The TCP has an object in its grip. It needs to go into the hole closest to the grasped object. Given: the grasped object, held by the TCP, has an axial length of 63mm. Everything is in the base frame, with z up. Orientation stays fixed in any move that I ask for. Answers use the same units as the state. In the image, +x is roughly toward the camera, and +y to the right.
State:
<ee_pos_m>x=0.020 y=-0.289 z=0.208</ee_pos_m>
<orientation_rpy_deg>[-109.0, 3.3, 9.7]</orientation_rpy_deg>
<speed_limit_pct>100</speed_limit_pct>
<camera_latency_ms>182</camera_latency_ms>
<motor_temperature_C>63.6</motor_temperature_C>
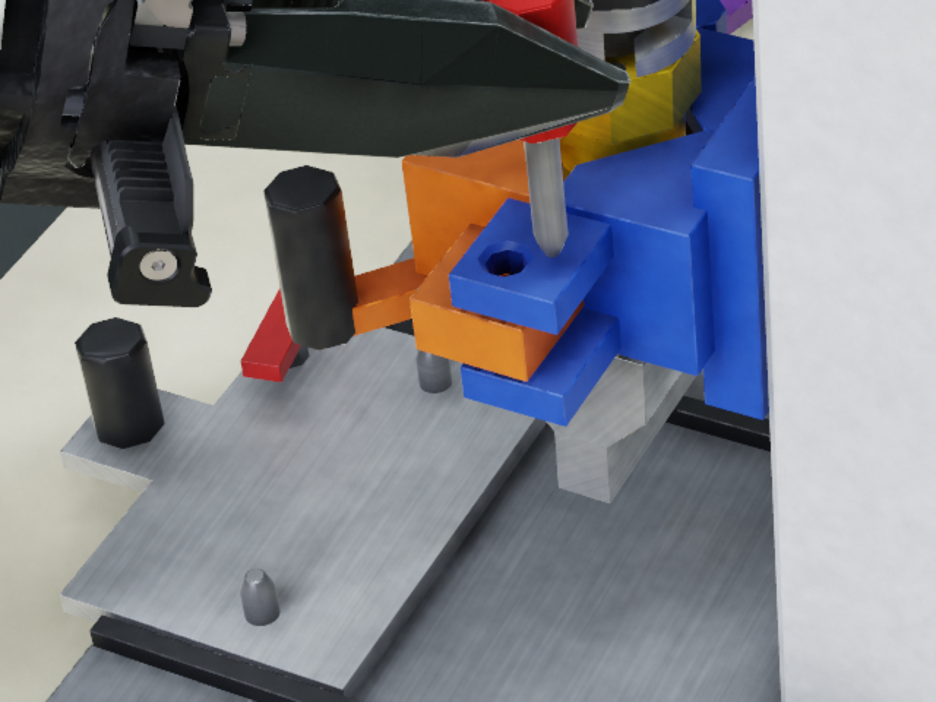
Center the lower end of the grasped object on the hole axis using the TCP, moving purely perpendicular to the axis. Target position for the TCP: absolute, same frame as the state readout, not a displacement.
x=0.019 y=-0.298 z=0.208
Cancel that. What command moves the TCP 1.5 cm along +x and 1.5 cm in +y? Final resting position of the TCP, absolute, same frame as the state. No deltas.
x=0.035 y=-0.274 z=0.208
